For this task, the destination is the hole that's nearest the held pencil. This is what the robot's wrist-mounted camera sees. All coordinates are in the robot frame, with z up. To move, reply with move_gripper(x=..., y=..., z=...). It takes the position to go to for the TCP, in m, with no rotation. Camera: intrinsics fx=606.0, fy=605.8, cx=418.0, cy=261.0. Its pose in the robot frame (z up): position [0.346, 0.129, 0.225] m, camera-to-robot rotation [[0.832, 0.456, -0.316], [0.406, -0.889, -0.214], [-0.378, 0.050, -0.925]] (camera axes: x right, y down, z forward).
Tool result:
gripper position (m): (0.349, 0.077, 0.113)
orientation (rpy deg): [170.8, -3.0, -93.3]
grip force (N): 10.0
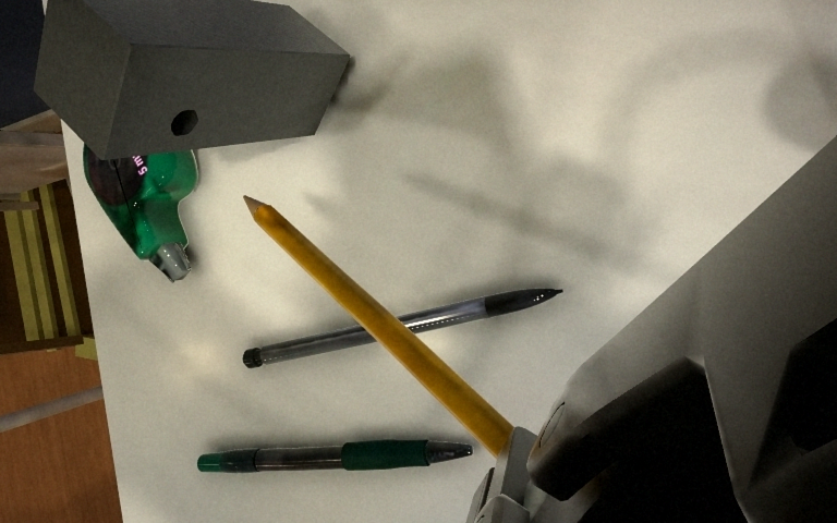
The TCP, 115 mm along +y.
move_gripper(x=0.349, y=0.192, z=0.113)
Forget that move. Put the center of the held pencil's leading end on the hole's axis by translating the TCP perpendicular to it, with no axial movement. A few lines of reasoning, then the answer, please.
Now at (0.349, 0.077, 0.113)
Move by (0.002, 0.008, 0.008)
x: 0.349 + 0.002 = 0.351
y: 0.077 + 0.008 = 0.085
z: 0.113 + 0.008 = 0.121
Answer: move_gripper(x=0.351, y=0.085, z=0.121)
